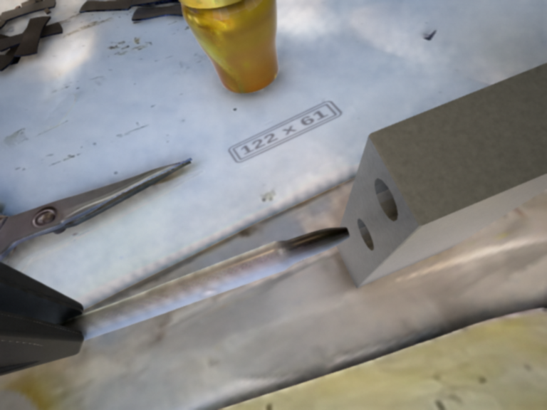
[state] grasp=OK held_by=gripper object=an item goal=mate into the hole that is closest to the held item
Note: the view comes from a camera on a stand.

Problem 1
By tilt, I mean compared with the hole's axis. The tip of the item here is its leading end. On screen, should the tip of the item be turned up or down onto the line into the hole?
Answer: up
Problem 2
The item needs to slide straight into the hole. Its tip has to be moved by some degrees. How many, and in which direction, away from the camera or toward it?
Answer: 4 degrees, away from the camera.
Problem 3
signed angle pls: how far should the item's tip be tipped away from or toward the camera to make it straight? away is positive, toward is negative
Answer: +4°
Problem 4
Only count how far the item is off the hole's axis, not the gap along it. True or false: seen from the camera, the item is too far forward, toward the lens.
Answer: False
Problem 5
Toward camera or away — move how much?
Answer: 2 mm toward the camera.
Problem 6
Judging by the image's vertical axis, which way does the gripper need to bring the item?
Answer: Down
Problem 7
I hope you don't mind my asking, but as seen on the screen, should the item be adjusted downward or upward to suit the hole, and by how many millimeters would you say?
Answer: Downward, 3 mm
